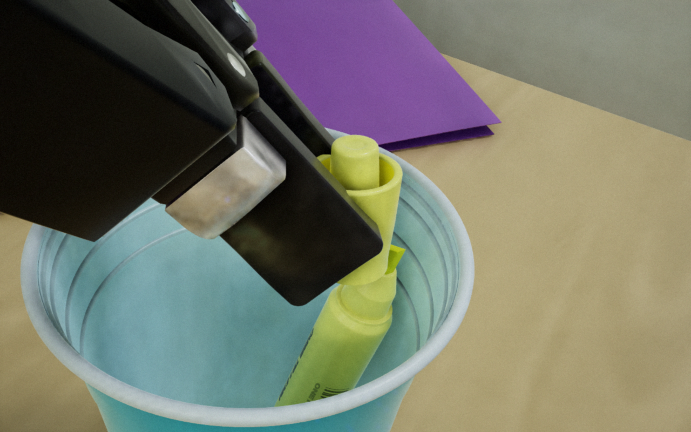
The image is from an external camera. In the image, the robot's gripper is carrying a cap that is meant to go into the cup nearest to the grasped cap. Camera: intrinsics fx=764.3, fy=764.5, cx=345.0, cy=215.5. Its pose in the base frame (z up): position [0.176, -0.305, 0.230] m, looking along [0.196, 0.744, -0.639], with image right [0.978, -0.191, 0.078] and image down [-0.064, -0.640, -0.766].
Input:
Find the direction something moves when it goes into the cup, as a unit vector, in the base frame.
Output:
[0.00, 0.00, -1.00]

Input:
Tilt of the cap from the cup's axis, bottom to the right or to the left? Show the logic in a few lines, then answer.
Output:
Bottom at [352, 264]
20 mm back along its center line: [354, 180]
If it were straight, that would be at [360, 188]
The difference has a component of 6.2 px to the left
At about 5.15 px/mm, that's 6.2 / 5.15 = 1.2 mm
Its top leans asin(1.2 / 20) = 3° that way, so its bottom points to the right
=> right

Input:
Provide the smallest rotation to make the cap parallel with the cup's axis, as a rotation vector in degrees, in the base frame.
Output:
[9, 2, 0]

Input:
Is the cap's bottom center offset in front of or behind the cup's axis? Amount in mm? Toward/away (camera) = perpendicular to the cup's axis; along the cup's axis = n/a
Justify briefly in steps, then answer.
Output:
Bottom at [352, 264], cup at [255, 234]
Gap along the axis ≈ 2.4 mm
Pushed straight in, it lands at [351, 272]
Its miss has a component of 32.5 px toward the viewer
Scale that way ≈ 3.16 px/mm
Offset = 32.5 / 3.16 = 10.3 mm
=> in front, 10.3 mm

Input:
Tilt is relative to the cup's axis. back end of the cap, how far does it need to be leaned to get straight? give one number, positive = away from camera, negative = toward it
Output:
-8°

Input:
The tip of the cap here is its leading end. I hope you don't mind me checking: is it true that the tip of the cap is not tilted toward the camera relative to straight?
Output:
No

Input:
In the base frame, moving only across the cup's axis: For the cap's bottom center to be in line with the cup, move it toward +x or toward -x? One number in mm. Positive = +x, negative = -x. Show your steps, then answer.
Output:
Move to the right ≈ -21.0 mm, along [0.98, -0.19, 0.00]
Move away from the viewer ≈ 10.3 mm, along [0.19, 0.98, 0.00]
x: -21.0 × 0.98 + 10.3 × 0.19 = -18.6 mm
=> -18.6

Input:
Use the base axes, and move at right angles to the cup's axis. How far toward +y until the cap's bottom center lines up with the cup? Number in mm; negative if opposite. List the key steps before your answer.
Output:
Move to the right ≈ -21.0 mm, along [0.98, -0.19, 0.00]
Move away from the viewer ≈ 10.3 mm, along [0.19, 0.98, 0.00]
y: -21.0 × -0.19 + 10.3 × 0.98 = 14.1 mm
=> 14.1

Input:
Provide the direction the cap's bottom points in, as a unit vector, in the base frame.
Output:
[0.03, -0.15, -0.99]

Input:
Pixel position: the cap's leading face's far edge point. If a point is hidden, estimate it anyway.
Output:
[351, 244]

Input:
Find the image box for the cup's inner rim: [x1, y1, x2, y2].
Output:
[34, 123, 462, 406]

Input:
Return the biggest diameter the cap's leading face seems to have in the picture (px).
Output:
71 px

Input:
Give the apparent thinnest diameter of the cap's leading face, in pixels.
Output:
41 px

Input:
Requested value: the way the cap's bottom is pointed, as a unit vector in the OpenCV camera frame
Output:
[-0.02, 0.85, 0.52]

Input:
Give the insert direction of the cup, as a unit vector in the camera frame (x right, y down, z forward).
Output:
[-0.08, 0.77, 0.64]
